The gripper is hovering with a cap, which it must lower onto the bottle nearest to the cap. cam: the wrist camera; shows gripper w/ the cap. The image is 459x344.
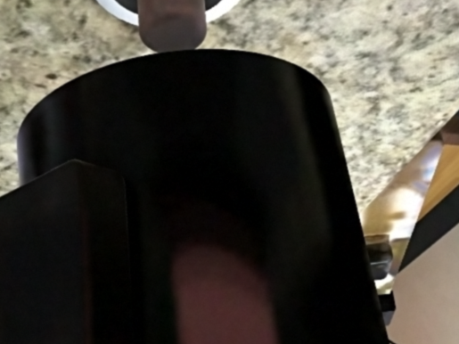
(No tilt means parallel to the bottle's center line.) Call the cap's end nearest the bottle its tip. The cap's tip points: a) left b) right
a

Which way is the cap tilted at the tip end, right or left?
Left

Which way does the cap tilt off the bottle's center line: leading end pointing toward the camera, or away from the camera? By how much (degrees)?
4.4° toward

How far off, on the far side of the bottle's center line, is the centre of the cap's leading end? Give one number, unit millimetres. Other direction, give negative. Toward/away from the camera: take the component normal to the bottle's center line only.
1.8
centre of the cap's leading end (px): (179, 136)
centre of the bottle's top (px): (173, 37)
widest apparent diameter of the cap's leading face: 317 px
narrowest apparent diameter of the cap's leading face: 147 px
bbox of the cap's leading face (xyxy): [16, 47, 331, 199]
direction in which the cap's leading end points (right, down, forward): [-0.17, -0.91, 0.39]
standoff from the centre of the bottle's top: 19.3 mm
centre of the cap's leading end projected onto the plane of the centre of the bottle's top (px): (173, 43)
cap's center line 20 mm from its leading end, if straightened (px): (186, 247)
